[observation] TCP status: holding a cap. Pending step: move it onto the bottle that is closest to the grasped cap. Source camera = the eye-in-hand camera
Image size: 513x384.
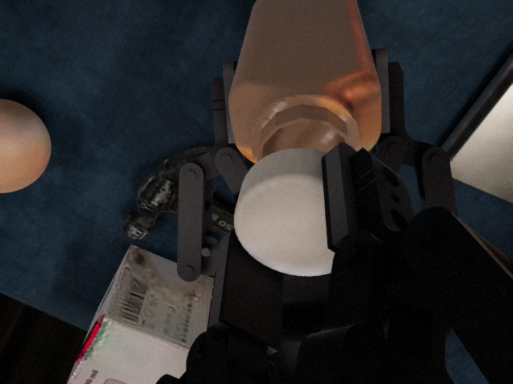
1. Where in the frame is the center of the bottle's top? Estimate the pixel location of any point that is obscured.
[305, 161]
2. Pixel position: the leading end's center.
[303, 199]
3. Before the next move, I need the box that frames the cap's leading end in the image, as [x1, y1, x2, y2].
[241, 147, 368, 245]
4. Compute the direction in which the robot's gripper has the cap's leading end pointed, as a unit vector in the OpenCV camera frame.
[0.15, -0.61, 0.77]
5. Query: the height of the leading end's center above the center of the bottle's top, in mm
24.1 mm
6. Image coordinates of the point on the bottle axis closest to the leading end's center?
[305, 201]
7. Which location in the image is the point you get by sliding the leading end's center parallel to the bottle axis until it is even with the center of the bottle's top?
[303, 160]
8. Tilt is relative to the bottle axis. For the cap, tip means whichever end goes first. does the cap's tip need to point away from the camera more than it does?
yes
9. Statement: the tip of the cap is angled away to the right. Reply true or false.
true
